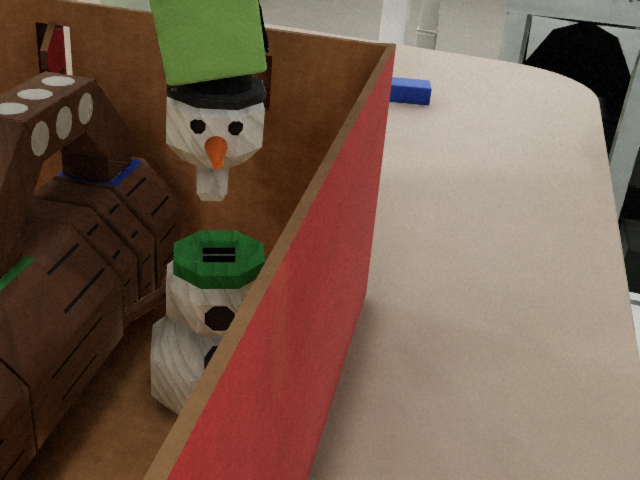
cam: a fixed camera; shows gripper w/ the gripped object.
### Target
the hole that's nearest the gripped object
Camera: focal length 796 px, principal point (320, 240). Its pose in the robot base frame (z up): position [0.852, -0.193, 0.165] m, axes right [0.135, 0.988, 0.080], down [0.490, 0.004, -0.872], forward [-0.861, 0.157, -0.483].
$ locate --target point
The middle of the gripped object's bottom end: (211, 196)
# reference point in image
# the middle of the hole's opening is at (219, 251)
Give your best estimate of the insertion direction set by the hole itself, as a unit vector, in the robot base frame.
[0.00, 0.00, -1.00]
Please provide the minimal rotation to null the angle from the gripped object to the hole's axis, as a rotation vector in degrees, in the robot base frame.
[2, 0, 0]
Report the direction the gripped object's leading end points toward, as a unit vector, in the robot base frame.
[0.00, -0.03, -1.00]
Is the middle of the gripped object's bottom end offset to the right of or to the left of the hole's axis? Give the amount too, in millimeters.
Left, 2.5 mm
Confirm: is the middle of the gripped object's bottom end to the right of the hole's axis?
No
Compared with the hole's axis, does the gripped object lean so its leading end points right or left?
Left
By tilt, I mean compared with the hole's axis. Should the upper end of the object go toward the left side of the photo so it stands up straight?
Yes
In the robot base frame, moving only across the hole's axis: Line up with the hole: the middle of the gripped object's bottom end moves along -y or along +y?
+y
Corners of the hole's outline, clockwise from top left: (200, 242), (237, 242), (238, 261), (200, 261)
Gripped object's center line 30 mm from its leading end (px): (216, 89)
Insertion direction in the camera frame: [-0.08, 0.87, 0.48]
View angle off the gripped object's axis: 64°
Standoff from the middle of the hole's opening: 16.8 mm
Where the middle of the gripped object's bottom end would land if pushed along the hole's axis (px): (210, 251)
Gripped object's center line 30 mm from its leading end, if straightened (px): (212, 88)
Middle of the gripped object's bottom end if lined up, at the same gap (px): (220, 197)
